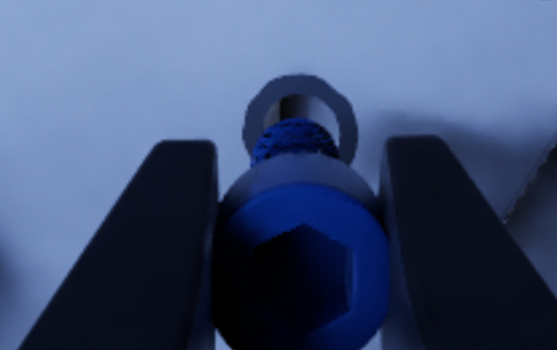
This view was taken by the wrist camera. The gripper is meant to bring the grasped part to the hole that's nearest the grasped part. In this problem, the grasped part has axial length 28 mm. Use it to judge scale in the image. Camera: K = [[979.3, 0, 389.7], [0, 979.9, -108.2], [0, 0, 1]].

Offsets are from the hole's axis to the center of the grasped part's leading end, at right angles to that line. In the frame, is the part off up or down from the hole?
up
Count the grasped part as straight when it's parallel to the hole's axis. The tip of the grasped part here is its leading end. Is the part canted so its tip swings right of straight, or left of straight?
Left
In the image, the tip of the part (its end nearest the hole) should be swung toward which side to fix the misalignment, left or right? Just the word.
right
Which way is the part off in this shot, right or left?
It's off to the right.
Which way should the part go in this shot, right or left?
It should go left.
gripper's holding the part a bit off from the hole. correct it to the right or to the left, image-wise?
to the left
